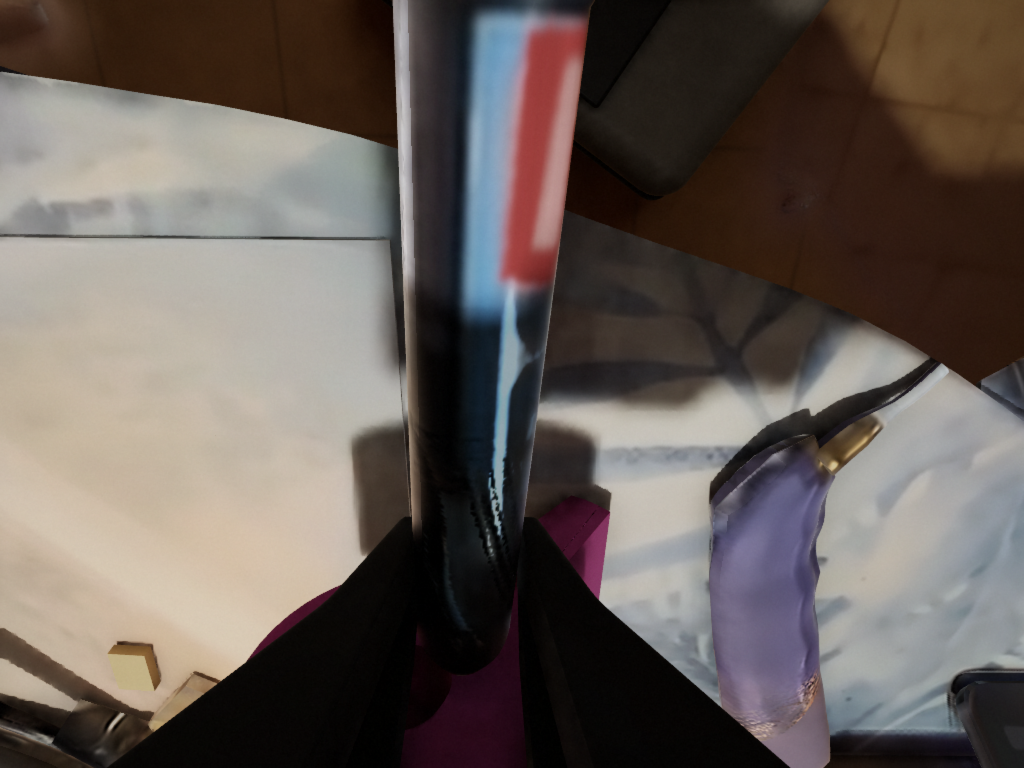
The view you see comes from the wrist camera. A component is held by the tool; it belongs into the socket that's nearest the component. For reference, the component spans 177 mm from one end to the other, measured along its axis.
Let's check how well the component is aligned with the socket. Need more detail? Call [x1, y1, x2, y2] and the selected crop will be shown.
[230, 258, 740, 768]
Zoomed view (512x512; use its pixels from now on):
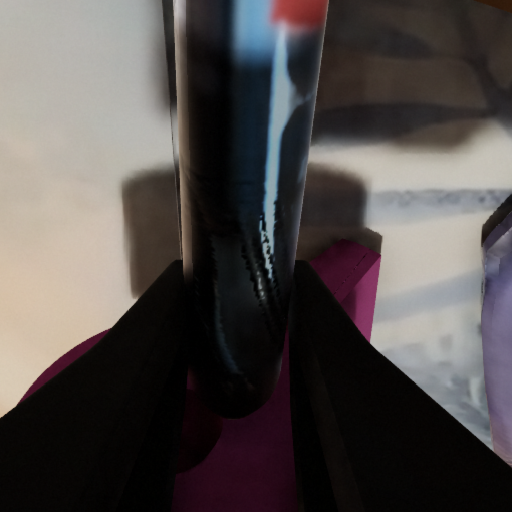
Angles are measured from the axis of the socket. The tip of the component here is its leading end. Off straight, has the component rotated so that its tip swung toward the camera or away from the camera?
Away from the camera
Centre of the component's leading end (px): [232, 384]
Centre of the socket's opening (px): [173, 428]
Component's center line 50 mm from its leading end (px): [236, 185]
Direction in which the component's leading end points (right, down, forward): [-0.06, 0.83, 0.55]
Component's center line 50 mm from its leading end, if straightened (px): [233, 159]
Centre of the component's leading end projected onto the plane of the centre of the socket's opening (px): [232, 426]
